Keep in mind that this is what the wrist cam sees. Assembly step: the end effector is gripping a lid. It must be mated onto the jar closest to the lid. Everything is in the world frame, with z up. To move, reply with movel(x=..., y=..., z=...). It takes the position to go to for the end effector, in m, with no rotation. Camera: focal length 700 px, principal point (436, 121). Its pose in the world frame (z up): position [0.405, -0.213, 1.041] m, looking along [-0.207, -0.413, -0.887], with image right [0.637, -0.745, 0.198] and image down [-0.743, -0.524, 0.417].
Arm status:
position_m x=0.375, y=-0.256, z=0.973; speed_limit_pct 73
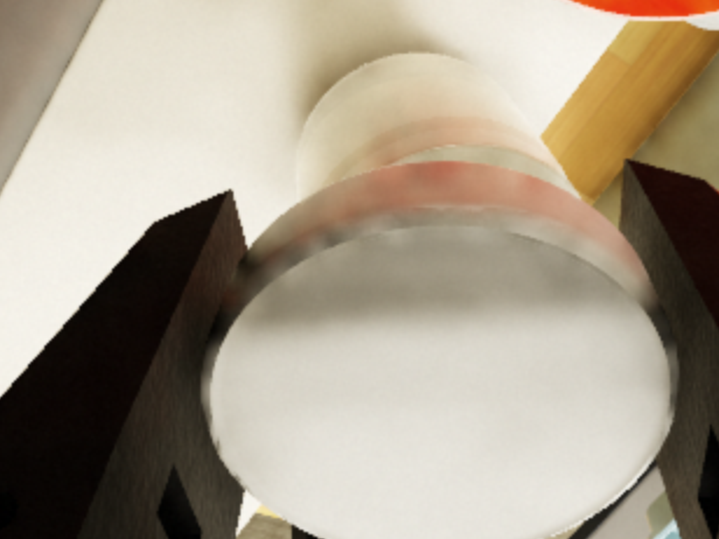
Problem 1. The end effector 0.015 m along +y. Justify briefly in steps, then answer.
Now at x=0.375, y=-0.256, z=0.973
Move by x=0.000, y=0.015, z=0.000
x: 0.375 + 0.000 = 0.375
y: -0.256 + 0.015 = -0.241
z: 0.973 + 0.000 = 0.973
=> movel(x=0.375, y=-0.241, z=0.973)
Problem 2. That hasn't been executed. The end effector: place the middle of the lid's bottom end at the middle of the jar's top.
movel(x=0.374, y=-0.264, z=0.955)
